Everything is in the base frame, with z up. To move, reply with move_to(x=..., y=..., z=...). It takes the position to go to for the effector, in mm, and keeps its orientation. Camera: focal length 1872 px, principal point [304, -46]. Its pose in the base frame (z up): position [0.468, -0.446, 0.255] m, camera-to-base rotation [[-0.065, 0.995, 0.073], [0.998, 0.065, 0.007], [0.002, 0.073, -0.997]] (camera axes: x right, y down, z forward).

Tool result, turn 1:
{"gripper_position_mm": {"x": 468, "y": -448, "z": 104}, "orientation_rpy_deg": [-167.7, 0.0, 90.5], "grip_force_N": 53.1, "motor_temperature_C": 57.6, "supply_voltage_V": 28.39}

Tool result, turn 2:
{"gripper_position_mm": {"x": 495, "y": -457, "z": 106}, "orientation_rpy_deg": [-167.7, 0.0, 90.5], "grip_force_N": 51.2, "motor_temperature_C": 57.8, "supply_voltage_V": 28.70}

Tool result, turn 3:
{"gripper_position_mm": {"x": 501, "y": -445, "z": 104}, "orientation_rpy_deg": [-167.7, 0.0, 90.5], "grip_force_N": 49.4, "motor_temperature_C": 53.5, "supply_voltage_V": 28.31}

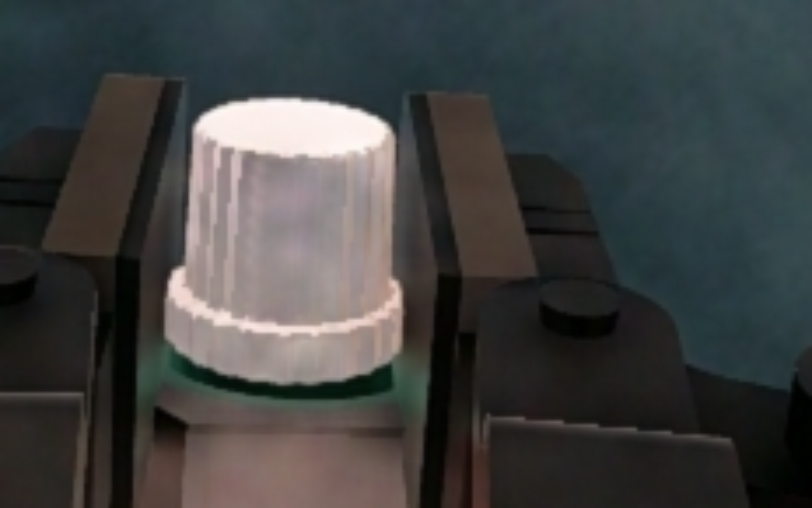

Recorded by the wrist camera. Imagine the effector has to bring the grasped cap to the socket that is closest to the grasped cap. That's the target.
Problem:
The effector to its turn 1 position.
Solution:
move_to(x=468, y=-448, z=104)

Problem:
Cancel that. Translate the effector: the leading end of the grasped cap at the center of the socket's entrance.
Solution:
move_to(x=505, y=-444, z=99)
